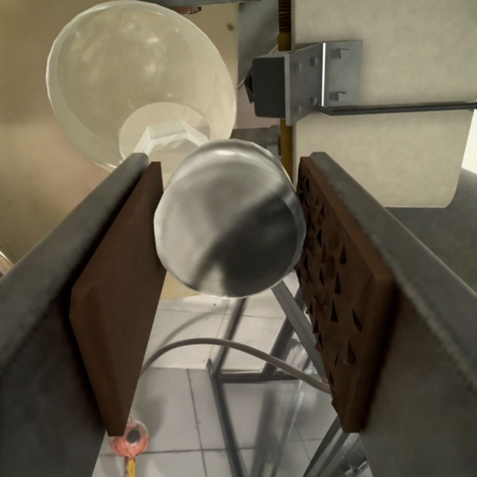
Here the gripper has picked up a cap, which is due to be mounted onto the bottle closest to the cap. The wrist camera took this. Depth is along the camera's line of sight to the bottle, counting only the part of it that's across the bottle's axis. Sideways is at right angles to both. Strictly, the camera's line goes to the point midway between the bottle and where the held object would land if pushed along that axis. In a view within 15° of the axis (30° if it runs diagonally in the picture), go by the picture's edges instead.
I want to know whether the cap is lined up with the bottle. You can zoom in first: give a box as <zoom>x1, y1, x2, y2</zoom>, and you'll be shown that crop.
<zoom>80, 60, 320, 300</zoom>
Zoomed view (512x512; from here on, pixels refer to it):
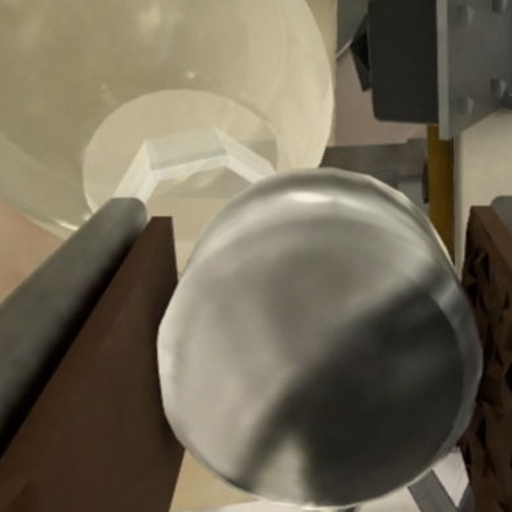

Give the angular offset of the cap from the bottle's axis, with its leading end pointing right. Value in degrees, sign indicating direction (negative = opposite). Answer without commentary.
12

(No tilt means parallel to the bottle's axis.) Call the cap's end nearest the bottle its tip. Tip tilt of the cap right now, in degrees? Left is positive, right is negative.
-12°

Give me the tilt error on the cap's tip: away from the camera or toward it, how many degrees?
Away from the camera, 6°

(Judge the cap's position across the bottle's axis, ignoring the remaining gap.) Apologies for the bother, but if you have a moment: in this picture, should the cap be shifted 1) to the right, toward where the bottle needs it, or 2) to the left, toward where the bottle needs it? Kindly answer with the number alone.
2

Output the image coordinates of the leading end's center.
(319, 302)

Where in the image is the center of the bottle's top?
(212, 249)

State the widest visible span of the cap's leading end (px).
270 px

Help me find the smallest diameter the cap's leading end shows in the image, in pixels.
250 px

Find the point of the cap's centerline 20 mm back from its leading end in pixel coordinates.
(319, 388)

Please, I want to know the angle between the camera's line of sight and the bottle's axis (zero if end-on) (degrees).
21°

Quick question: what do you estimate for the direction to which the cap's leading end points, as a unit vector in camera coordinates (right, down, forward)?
[-0.02, -0.47, 0.88]

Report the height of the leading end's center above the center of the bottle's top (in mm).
20.0 mm

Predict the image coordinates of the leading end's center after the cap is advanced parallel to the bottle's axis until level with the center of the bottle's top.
(284, 242)

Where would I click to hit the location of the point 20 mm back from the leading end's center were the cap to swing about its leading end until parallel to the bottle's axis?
(371, 389)

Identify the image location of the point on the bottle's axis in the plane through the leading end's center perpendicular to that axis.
(235, 311)
